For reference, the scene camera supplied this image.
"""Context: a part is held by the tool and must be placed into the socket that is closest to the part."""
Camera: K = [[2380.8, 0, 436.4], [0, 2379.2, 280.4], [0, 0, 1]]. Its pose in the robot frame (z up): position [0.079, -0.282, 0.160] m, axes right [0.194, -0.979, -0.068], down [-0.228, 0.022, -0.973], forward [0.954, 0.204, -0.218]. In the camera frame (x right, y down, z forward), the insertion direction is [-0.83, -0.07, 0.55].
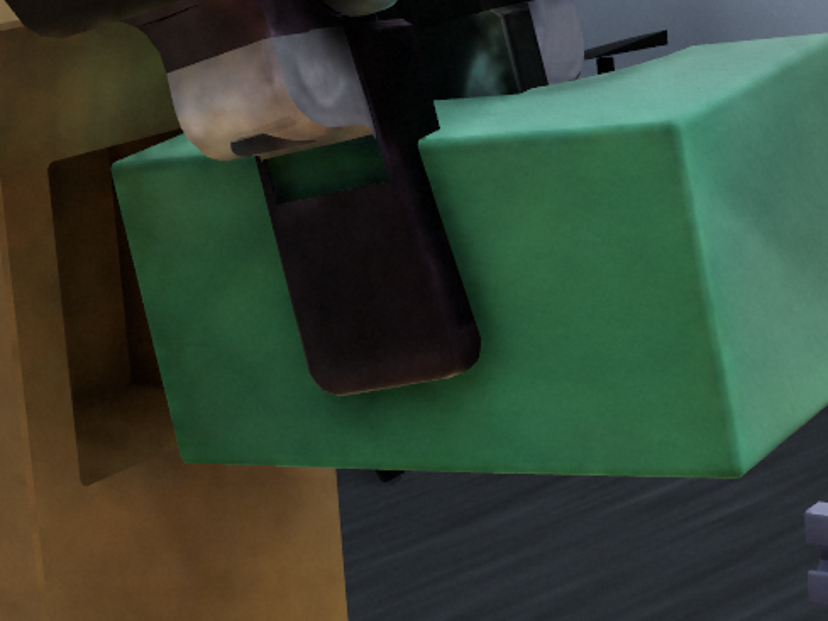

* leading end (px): (242, 267)
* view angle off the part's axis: 49°
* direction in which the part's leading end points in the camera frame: [-0.81, 0.02, 0.59]
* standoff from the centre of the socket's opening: 6.8 mm
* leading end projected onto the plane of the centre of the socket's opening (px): (198, 264)
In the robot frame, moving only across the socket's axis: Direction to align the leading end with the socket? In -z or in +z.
-z
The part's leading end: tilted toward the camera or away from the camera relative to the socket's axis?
away
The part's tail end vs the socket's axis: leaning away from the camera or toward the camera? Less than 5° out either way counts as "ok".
ok
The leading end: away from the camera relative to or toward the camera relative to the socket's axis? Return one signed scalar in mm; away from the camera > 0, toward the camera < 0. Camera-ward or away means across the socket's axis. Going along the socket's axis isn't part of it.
4.3
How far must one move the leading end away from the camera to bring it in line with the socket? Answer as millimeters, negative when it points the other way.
-4.3
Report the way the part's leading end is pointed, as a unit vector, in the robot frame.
[0.40, 0.91, -0.09]
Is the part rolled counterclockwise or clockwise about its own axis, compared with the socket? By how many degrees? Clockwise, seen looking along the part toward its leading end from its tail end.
counterclockwise, 6°
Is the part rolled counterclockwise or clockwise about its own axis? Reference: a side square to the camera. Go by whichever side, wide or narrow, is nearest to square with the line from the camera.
counterclockwise
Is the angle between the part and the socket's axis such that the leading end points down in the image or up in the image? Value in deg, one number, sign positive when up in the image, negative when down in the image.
-5
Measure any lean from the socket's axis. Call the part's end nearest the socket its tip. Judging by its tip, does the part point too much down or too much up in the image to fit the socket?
down
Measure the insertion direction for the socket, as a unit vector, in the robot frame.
[0.38, 0.92, 0.00]
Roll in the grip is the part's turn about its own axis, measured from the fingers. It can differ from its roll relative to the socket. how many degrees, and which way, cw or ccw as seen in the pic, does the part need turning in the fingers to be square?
7° cw
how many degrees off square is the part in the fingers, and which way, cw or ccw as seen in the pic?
7° ccw
